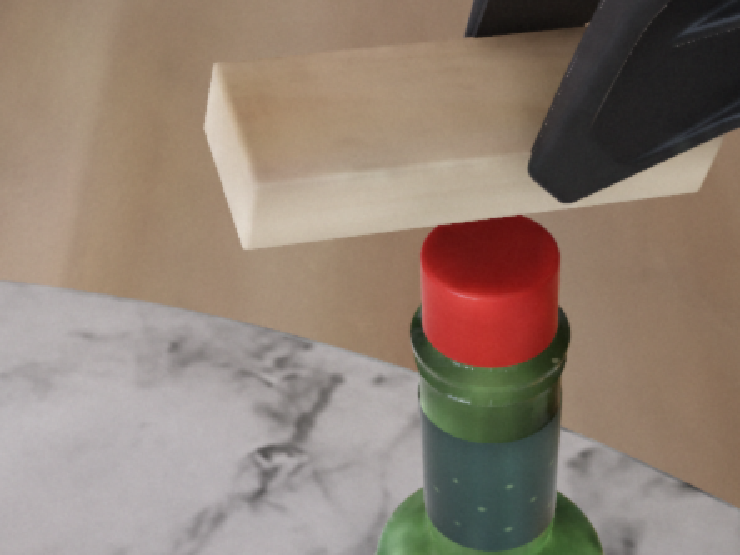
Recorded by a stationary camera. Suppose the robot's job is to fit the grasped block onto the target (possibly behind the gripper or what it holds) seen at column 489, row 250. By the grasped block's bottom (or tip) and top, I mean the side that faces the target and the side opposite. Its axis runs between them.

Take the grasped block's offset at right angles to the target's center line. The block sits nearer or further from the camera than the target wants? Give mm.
Nearer, 1 mm.

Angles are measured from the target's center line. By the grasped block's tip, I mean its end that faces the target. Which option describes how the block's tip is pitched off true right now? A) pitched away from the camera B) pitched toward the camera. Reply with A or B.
A

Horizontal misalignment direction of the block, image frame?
left

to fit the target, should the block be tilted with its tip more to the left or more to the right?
right

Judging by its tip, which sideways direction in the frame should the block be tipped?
Right
